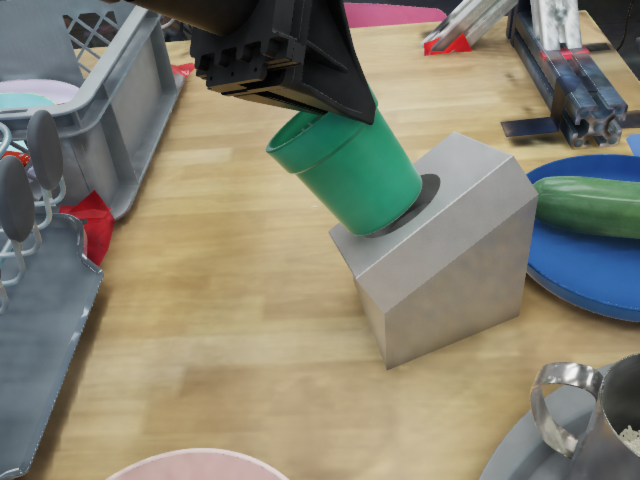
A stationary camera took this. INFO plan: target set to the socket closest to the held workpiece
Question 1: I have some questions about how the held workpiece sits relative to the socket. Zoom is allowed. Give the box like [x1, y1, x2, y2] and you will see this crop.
[270, 90, 500, 320]
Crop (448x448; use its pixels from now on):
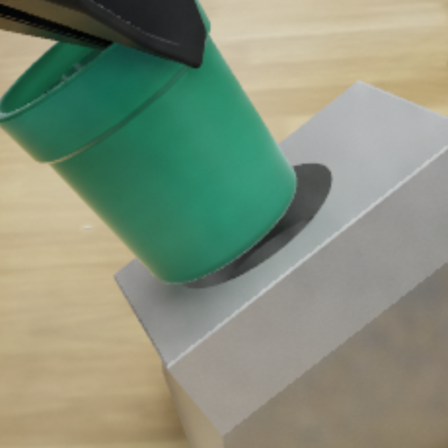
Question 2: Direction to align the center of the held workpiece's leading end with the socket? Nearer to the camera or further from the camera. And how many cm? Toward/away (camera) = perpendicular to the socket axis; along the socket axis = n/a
Nearer, 0.56 cm
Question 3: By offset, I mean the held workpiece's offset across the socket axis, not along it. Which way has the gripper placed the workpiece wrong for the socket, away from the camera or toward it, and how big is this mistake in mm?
Away from the camera, 5.6 mm.
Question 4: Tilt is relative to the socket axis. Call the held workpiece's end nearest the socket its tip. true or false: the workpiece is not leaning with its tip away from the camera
true
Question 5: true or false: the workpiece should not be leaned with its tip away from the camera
false
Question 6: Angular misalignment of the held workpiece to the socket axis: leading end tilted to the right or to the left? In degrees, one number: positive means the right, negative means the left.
0
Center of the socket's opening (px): (252, 224)
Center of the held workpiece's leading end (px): (229, 230)
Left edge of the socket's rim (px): (178, 280)
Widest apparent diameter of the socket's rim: 187 px
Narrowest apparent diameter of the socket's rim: 69 px
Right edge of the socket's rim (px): (327, 167)
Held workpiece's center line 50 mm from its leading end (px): (140, 116)
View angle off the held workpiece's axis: 70 degrees
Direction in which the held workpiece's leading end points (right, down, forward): [0.61, 0.73, 0.31]
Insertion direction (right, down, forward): [0.60, 0.72, 0.34]
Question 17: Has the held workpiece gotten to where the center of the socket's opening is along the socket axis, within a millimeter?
Yes
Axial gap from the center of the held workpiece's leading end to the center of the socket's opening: 0.09 cm
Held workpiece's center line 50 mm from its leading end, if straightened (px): (141, 117)
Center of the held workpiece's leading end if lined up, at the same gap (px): (250, 222)
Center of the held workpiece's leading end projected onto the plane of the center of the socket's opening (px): (230, 232)
